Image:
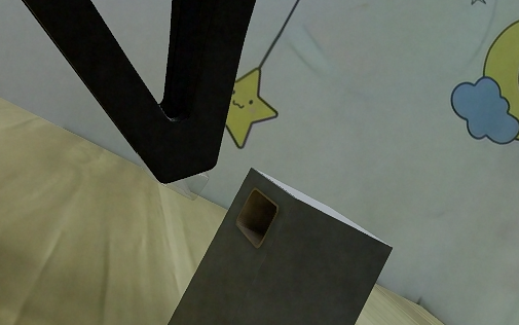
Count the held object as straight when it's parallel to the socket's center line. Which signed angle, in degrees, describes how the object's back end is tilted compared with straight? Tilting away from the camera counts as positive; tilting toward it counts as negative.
-7°
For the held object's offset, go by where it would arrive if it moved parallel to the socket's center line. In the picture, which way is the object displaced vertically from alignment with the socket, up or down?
Up
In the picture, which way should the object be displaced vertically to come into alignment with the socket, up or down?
Down
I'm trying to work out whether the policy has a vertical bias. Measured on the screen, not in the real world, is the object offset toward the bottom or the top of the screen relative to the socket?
Top
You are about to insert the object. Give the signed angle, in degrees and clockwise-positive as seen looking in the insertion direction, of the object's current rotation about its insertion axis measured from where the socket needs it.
+8°
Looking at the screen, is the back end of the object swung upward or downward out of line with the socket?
upward
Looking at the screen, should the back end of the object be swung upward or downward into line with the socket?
downward
